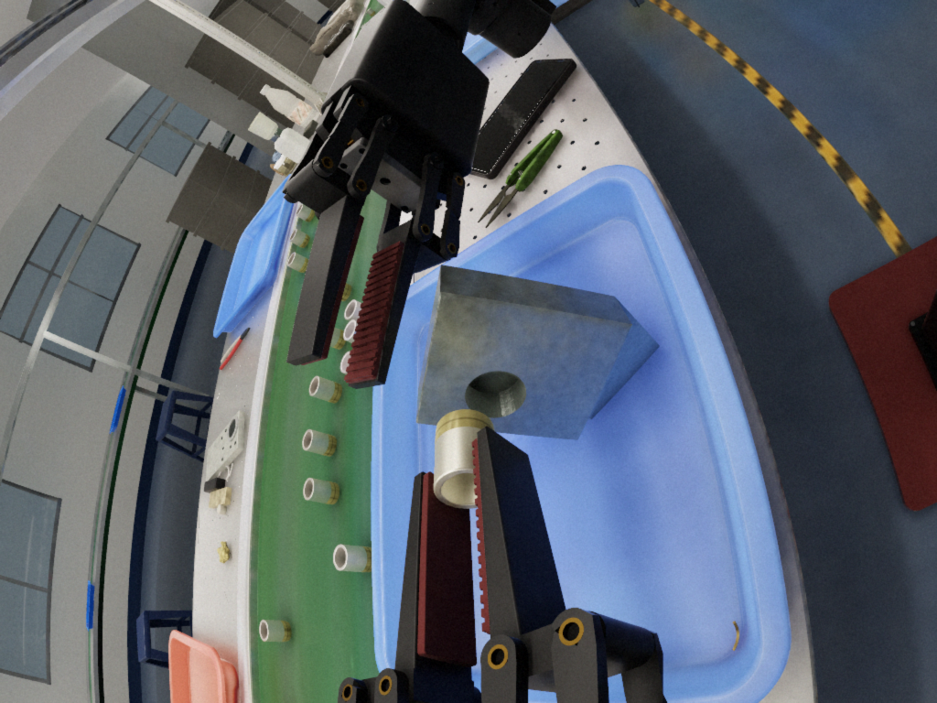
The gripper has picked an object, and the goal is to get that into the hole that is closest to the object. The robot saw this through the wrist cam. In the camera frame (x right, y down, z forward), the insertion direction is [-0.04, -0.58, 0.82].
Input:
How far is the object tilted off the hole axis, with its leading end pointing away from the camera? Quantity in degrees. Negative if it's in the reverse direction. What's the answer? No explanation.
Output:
1
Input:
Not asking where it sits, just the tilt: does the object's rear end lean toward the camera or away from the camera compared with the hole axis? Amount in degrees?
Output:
1° toward
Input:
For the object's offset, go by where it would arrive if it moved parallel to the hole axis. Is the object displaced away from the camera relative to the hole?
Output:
No
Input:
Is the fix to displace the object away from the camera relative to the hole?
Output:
Yes
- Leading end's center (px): [465, 430]
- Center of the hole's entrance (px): [495, 395]
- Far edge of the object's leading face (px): [467, 450]
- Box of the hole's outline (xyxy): [464, 371, 526, 417]
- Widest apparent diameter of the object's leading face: 59 px
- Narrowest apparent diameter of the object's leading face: 42 px
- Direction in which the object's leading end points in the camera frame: [-0.03, -0.56, 0.83]
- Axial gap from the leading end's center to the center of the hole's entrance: 28 mm
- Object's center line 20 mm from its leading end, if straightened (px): [467, 469]
